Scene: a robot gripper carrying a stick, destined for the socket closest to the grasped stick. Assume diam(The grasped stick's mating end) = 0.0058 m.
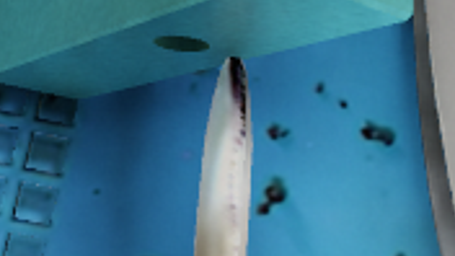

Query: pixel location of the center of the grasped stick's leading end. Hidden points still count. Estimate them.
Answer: (234,59)
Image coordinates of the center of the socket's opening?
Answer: (181,44)
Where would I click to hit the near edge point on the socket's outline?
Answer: (181,36)
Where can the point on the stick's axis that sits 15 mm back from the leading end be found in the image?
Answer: (225,182)
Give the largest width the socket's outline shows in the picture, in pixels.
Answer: 57
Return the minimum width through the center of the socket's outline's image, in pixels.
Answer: 15
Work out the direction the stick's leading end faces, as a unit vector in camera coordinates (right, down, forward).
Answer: [0.08, -0.99, 0.14]
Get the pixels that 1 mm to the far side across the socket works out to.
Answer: 2.3
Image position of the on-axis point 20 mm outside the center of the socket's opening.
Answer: (165,213)
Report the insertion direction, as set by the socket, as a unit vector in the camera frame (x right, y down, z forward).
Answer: [0.09, -0.99, 0.14]
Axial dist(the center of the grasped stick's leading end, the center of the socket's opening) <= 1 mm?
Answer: yes
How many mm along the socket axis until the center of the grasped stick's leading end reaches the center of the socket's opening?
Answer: 0 mm
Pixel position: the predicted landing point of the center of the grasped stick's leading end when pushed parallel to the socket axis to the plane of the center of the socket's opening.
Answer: (234,55)
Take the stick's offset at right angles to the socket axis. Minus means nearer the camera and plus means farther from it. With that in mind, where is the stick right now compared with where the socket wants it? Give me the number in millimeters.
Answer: +3 mm
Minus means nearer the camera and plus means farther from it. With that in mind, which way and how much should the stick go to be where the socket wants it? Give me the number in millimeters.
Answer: -3 mm
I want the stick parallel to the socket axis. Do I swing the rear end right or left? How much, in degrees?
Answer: 0 deg
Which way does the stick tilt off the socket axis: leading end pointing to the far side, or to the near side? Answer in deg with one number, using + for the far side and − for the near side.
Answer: 0
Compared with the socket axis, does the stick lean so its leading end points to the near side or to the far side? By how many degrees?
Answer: 0 deg
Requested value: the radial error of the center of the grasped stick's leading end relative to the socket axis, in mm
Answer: 7
